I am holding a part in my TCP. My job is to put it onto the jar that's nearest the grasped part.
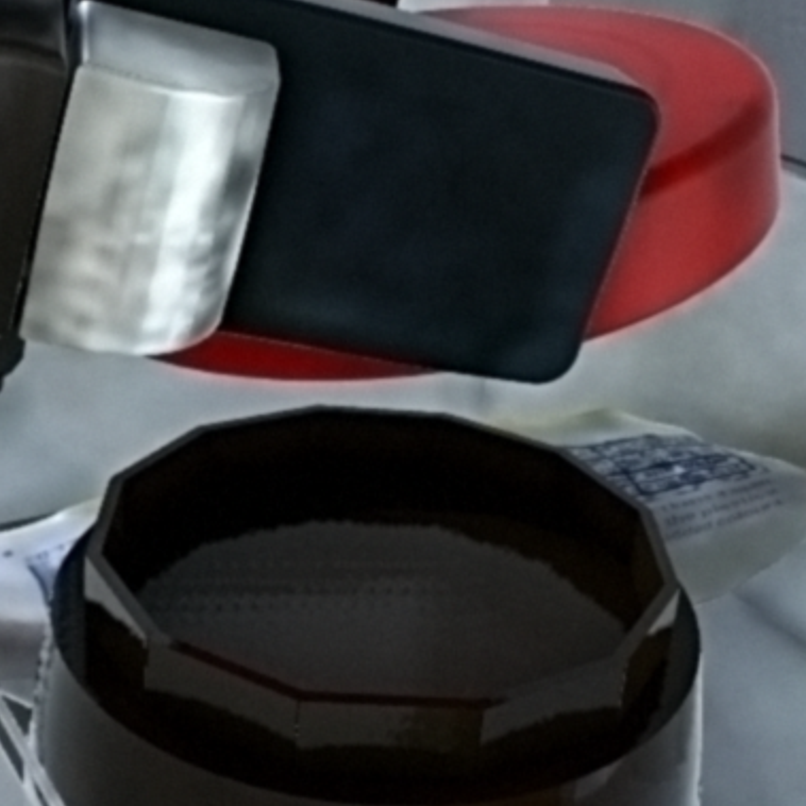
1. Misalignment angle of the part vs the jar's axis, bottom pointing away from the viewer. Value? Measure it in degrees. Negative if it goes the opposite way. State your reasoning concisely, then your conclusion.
If it were straight, the part would be seen about 72° from end-on
It's seen about 69° from end-on
Its rear end leans 72 - 69 = 3° toward the viewer, so its bottom points away from the viewer
Answer: +3
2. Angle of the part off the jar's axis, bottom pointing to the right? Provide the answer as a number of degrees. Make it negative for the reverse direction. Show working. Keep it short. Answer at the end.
Bottom at [417, 213]
10 mm back along its center line: [403, 107]
If it were straight, that would be at [427, 105]
The difference has a component of 23.9 px to the left
At about 11.42 px/mm, that's 23.9 / 11.42 = 2.1 mm
Its rear end leans asin(2.1 / 10) = 12° that way, so its bottom points to the right
Answer: +12
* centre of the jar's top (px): [386, 529]
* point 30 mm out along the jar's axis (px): [414, 240]
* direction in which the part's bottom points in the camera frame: [0.11, 0.90, 0.43]
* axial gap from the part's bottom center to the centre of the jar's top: 32.4 mm
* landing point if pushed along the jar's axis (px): [386, 526]
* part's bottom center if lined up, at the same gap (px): [417, 215]
